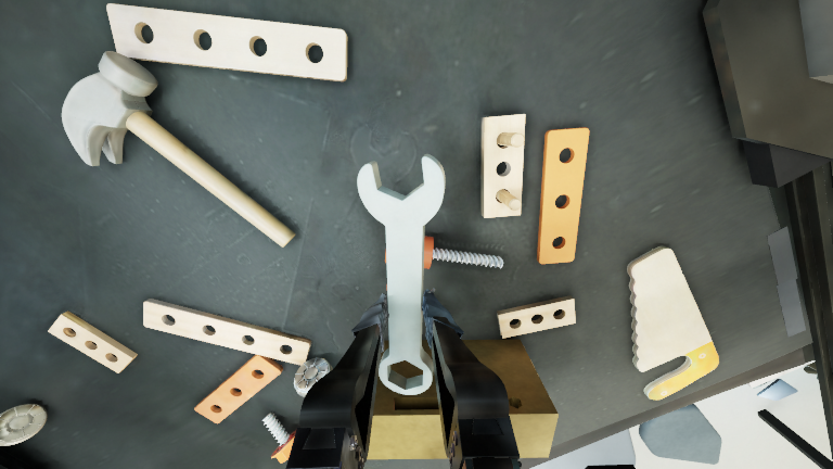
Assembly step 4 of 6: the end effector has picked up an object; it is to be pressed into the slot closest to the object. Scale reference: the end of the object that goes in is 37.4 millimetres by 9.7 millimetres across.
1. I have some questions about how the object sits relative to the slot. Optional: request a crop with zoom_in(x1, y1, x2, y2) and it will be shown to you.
zoom_in(250, 170, 540, 460)
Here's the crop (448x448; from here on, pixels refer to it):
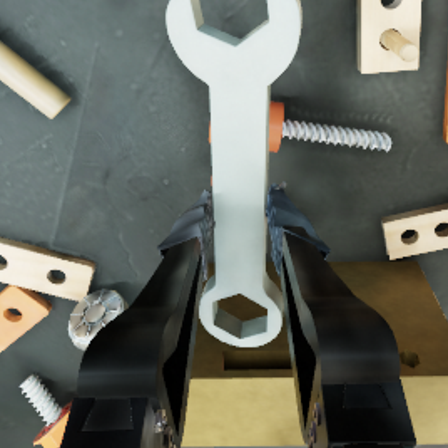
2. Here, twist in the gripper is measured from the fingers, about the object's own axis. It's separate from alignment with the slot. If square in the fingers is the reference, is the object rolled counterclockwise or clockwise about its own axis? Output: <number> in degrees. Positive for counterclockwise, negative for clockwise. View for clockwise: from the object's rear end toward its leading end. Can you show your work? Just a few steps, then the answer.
Across its leading end, its midline runs from [226, 335] to [257, 339]
Square in the fingers, that would run from [226, 337] to [257, 337]
So it's rolled about 9° clockwise
=> -9
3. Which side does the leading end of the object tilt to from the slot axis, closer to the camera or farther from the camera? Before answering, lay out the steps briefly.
If it were straight, the object would be seen about 41° from end-on
It's seen about 38° from end-on
Its rear end leans 41 - 38 = 3° closer to the camera, so its leading end points farther from the camera
=> farther
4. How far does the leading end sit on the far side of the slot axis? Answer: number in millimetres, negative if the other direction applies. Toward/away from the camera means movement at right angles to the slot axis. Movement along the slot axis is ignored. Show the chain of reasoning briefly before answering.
Leading end at [241, 337], slot at [260, 360]
Gap along the axis ≈ 20.7 mm
Pushed straight in, it lands at [242, 369]
Its miss has a component of 9.6 px closer to the camera
Scale that way ≈ 1.88 px/mm
Offset = 9.6 / 1.88 = 5.1 mm
=> -5.1
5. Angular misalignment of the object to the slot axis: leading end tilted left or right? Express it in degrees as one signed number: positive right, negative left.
0
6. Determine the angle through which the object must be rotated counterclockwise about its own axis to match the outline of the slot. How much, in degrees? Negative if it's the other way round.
9
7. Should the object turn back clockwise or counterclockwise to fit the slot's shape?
counterclockwise
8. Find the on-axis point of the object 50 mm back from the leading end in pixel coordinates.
[240, 253]
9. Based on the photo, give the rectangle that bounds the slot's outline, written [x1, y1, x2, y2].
[221, 350, 300, 370]
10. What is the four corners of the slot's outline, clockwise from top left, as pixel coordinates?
[222, 351], [298, 350], [300, 369], [221, 370]
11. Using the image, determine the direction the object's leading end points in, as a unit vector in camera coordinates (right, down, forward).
[-0.01, 0.92, 0.39]
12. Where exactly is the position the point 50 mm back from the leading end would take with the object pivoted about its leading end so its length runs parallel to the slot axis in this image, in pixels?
[240, 248]
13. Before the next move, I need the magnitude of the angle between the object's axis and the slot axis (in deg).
3°
